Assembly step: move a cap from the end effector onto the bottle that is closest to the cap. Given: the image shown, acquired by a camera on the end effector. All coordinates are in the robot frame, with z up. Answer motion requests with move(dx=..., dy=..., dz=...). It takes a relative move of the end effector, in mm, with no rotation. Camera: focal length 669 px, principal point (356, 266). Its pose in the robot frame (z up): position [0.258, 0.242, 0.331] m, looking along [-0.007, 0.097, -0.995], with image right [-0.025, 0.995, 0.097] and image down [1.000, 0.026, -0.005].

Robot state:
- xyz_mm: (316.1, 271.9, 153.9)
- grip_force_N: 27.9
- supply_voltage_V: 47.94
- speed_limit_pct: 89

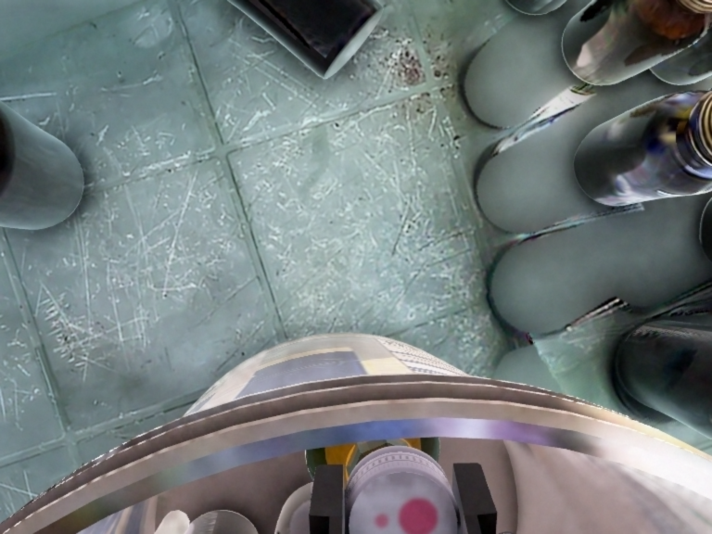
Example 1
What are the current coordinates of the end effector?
(316.1, 271.9, 153.9)

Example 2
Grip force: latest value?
27.9 N

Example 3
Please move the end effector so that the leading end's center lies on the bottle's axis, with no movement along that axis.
move(dx=4.5, dy=1.4, dz=0.0)

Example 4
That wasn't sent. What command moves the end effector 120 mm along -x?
move(dx=-120.0, dy=0.0, dz=0.0)
